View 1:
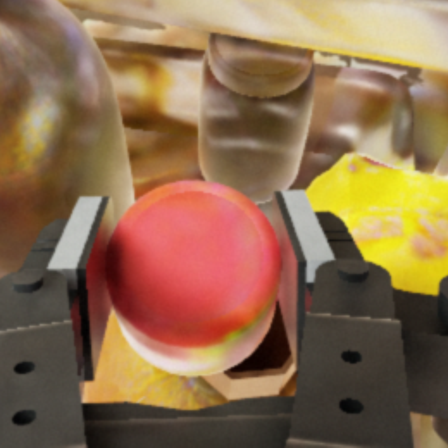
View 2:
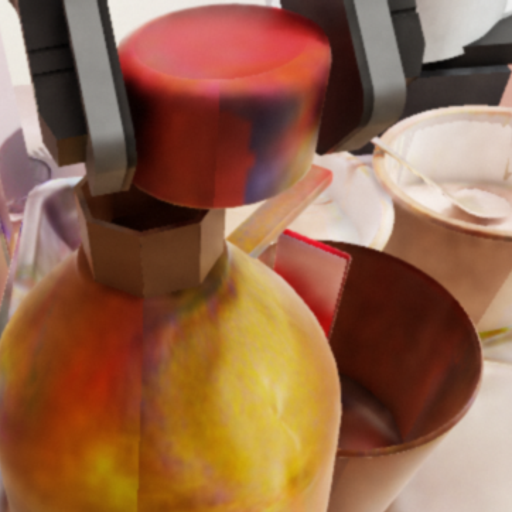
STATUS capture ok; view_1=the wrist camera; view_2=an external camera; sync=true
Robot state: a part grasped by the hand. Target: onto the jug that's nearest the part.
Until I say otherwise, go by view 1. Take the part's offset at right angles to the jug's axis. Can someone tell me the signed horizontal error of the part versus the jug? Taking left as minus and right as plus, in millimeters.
-12.6 mm
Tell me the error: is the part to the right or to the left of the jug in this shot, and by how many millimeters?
To the left, 12.6 millimeters
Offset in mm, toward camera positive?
-0.9 mm
